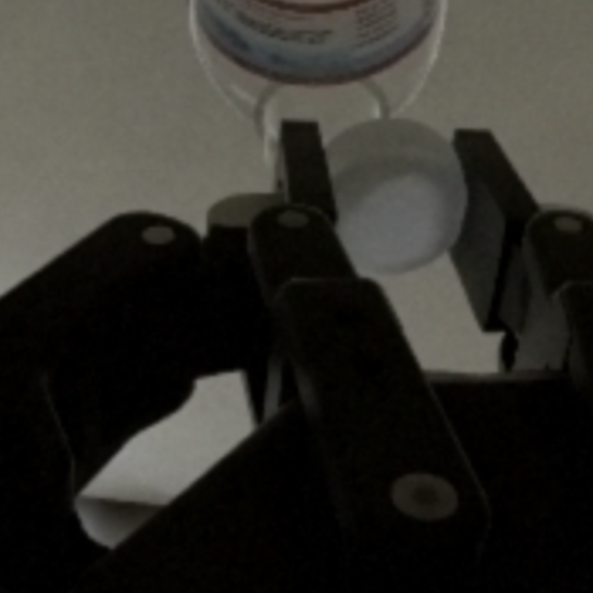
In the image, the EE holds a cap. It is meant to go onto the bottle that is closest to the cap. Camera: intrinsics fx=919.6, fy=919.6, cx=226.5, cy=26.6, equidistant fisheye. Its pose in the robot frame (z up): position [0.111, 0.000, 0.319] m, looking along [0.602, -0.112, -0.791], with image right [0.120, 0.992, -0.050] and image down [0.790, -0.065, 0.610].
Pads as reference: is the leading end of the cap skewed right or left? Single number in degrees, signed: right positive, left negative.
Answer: 1

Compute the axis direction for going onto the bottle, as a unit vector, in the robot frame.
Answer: [0.00, 0.00, -1.00]

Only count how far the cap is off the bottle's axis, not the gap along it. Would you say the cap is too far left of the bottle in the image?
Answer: No

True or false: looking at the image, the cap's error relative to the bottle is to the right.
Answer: True

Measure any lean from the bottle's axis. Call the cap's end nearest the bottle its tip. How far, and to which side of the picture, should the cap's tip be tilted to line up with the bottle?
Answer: 3° to the right

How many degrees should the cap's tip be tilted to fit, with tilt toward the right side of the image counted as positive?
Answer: 3°

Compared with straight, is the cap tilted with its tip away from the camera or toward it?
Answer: It's tilted with its tip away from the camera.

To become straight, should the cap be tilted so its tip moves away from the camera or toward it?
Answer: It should be tilted so its tip moves toward the camera.

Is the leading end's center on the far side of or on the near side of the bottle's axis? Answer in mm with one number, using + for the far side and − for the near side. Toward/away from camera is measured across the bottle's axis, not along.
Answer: -2

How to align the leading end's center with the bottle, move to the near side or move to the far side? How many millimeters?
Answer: 2 mm to the far side

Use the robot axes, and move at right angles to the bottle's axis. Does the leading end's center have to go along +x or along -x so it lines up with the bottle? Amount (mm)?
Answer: 3 mm +x

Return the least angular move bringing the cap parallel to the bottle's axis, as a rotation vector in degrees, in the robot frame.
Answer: [3, 12, 0]

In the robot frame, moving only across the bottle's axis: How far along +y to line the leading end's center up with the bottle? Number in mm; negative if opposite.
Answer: -11

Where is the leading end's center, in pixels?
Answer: (384, 182)

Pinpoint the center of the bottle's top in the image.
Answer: (323, 154)

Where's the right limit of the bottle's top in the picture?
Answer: (381, 149)

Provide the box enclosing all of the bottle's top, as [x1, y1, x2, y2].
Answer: [265, 112, 381, 193]

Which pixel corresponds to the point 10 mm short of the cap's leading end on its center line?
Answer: (390, 215)

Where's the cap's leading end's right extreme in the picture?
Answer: (460, 173)

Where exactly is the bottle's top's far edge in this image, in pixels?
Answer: (327, 193)

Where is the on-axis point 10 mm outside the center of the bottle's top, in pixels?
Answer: (324, 192)

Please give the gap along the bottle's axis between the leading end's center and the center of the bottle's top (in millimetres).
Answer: 11

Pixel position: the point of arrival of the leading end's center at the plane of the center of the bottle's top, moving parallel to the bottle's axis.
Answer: (380, 140)

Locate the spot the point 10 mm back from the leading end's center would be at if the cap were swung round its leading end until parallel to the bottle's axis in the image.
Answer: (388, 223)

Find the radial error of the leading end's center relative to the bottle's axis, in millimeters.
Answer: 11
